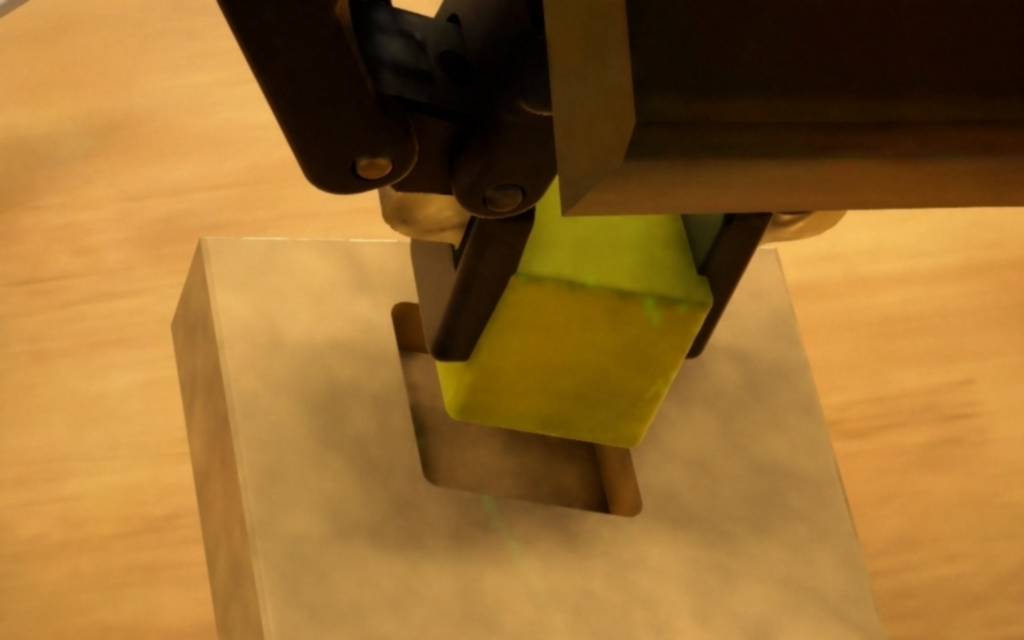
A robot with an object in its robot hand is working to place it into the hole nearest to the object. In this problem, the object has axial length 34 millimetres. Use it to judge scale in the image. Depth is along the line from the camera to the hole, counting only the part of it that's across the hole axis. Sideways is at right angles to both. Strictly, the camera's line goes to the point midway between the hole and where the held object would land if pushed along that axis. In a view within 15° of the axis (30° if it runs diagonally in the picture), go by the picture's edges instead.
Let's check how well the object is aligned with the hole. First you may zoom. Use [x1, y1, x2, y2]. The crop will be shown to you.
[320, 180, 780, 640]
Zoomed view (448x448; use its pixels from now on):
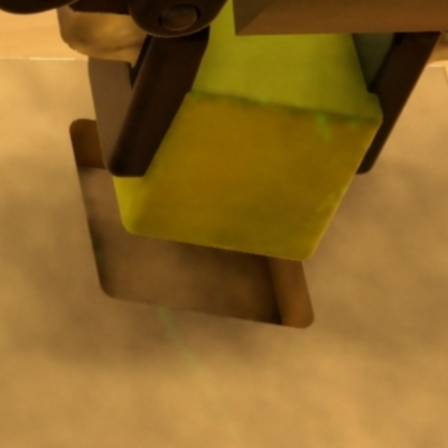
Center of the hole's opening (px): [190, 222]
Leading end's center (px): [200, 169]
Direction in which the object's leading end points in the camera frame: [-0.26, 0.59, 0.77]
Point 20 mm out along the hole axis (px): [229, 143]
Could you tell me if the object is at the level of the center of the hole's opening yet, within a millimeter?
No
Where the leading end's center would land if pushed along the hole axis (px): [184, 203]
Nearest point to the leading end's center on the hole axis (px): [206, 189]
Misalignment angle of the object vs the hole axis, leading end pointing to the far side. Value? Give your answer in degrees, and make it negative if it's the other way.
0
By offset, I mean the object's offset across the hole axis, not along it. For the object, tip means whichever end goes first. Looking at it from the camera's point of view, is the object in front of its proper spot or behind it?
behind
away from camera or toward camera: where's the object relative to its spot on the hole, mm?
away from camera, 2.8 mm
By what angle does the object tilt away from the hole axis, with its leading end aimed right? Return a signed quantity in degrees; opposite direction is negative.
1
